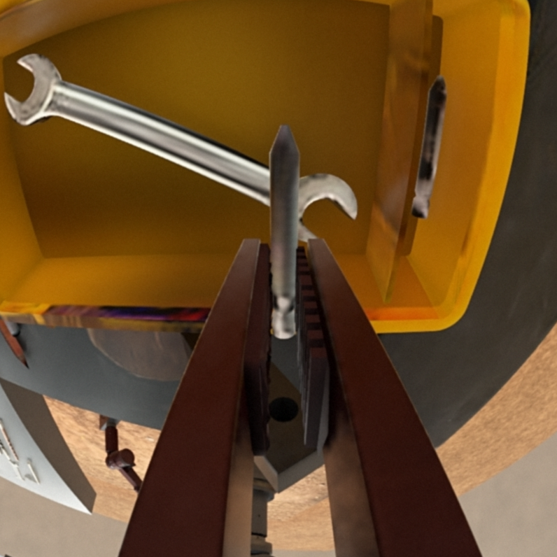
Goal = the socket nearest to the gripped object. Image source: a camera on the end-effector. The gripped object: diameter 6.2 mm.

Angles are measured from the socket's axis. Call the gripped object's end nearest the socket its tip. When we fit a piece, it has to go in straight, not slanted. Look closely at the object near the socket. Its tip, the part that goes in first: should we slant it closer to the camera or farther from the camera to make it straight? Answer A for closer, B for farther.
B
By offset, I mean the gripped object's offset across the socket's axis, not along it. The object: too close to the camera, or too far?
Too far
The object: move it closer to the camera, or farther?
Closer
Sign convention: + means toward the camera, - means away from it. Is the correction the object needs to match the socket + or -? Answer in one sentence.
The correction is +.
